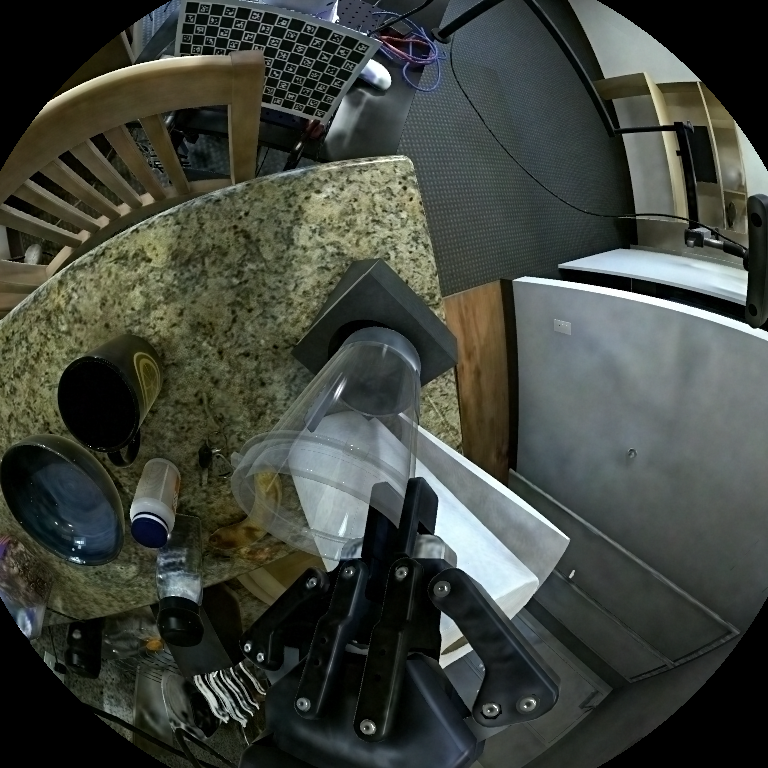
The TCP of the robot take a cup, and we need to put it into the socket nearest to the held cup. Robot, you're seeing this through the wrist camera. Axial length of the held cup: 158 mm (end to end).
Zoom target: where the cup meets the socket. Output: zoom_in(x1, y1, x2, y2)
zoom_in(240, 270, 540, 570)
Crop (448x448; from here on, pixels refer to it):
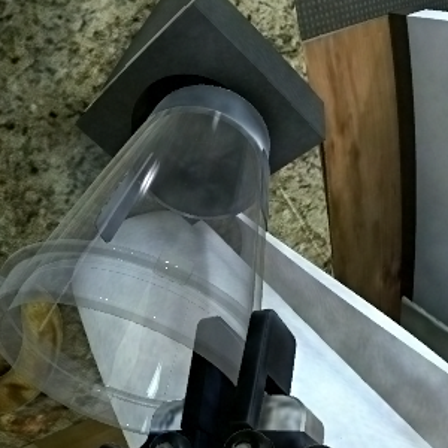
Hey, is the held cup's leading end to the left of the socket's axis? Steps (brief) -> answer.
Leading end at (208, 139), socket at (191, 131)
Gap along the axis ≈ 6.3 mm
Pushed straight in, it lands at (210, 133)
Its miss has a component of 18.6 px to the right
Scale that way ≈ 1.66 px/mm
Offset = 18.6 / 1.66 = 11.2 mm
Final answer: No
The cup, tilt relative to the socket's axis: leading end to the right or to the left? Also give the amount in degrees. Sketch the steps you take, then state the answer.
Leading end at (208, 139)
50 mm back along its center line: (188, 191)
If it were straight, that would be at (190, 192)
The difference has a component of 2.0 px to the left
At about 1.99 px/mm, that's 2.0 / 1.99 = 1.0 mm
Its back end leans asin(1.0 / 50) = 1° that way, so its leading end points to the right
Final answer: Right, 1°
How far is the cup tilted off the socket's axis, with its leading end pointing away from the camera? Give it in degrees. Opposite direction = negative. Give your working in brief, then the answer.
If it were straight, the cup would be seen about 34° from end-on
It's seen about 34° from end-on
Its back end leans 34 - 34 = 0°
Final answer: 0
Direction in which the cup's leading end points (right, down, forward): [0.19, -0.58, 0.79]
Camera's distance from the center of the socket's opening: 27.4 cm
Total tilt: 1°
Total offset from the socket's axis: 11.9 mm
